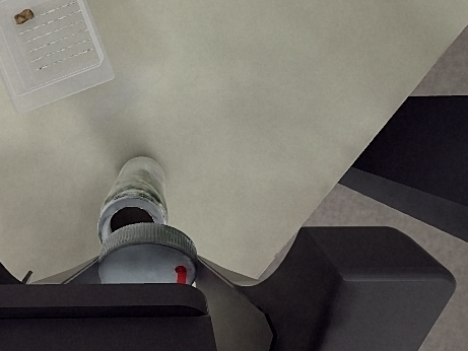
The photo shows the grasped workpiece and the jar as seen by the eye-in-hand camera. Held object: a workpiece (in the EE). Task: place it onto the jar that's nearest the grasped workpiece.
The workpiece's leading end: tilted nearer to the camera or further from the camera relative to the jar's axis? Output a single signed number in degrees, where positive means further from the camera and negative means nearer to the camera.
-25
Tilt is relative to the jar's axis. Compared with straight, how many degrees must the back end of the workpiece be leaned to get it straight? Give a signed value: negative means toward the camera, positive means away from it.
-25°
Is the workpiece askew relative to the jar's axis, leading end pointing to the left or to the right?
Left
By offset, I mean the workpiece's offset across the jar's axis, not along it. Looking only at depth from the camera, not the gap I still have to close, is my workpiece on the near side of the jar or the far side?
It's on the near side.
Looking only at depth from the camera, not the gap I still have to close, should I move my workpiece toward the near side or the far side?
Toward the far side.
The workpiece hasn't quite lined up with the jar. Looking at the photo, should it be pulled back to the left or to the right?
It should be pulled back to the left.
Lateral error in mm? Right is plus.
11.8 mm
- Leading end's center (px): [148, 254]
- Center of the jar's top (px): [131, 230]
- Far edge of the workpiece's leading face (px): [143, 281]
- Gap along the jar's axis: 28.1 mm
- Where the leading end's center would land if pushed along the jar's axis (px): [150, 228]
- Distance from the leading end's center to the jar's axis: 12.2 mm
